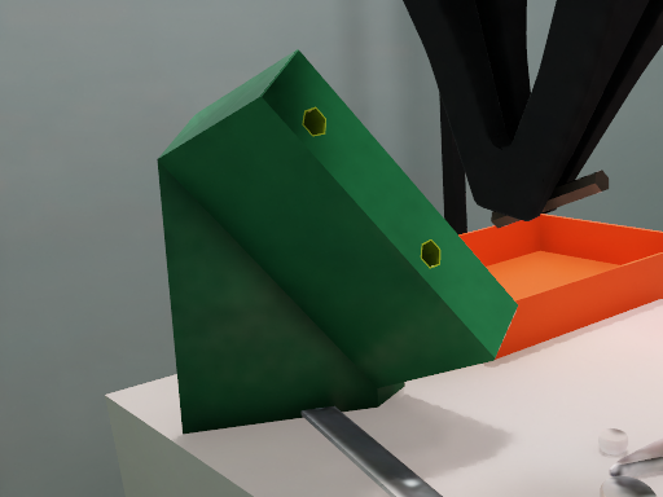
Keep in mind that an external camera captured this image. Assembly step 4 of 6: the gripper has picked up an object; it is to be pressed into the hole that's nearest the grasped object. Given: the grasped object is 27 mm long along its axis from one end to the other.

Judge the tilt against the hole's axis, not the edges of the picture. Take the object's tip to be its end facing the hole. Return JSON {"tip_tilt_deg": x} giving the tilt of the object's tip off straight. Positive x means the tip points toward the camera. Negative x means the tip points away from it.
{"tip_tilt_deg": -2}
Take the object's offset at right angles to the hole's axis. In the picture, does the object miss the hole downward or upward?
It misses upward in the picture.
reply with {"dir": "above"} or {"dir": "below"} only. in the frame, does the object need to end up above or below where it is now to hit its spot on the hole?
{"dir": "below"}
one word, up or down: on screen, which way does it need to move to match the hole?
down
